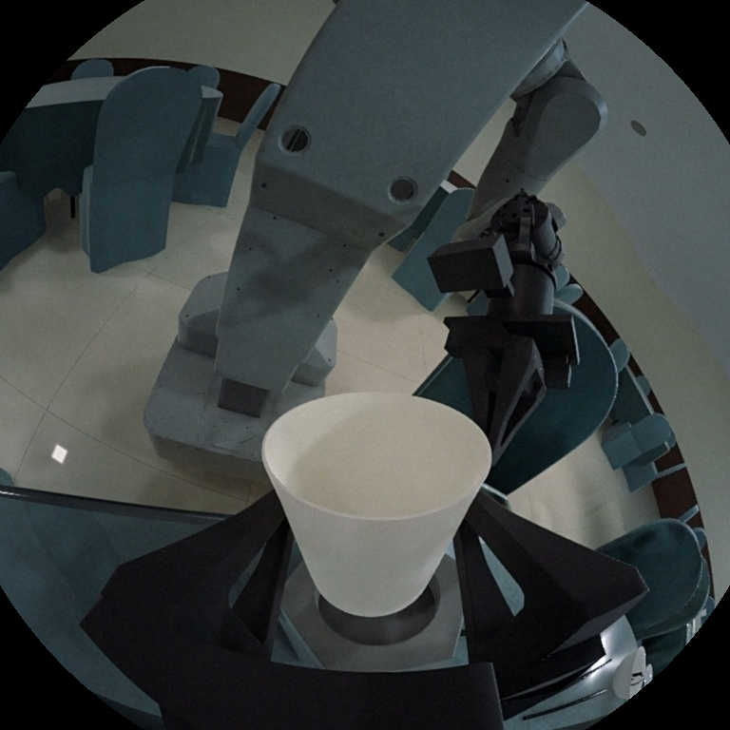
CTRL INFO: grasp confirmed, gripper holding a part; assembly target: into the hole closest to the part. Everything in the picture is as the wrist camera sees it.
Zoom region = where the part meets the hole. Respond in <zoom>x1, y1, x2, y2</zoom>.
<zoom>280, 380, 590, 690</zoom>
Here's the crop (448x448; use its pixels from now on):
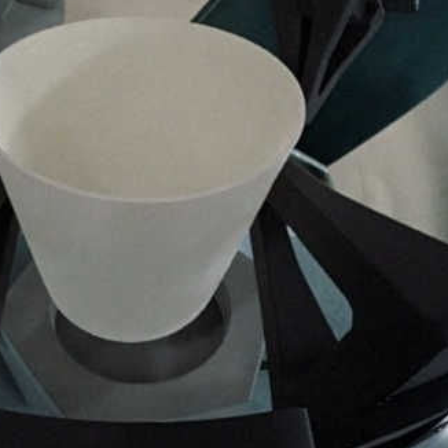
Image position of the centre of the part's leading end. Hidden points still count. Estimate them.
x=130, y=274
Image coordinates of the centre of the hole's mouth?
x=141, y=304
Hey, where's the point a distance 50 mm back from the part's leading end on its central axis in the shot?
x=136, y=159
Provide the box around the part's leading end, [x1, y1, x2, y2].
[49, 216, 210, 343]
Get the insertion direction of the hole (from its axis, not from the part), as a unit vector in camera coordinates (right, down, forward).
[-0.01, 0.95, 0.31]
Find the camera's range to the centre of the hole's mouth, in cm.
15.2 cm
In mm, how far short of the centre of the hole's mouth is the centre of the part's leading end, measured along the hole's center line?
16 mm
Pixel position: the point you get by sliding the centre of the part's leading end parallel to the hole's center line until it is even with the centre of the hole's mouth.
x=129, y=298
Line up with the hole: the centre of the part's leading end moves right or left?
right
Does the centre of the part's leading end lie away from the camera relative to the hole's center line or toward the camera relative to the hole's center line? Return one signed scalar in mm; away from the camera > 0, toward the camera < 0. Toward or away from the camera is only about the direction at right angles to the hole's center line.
2
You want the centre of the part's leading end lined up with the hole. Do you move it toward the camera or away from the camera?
toward
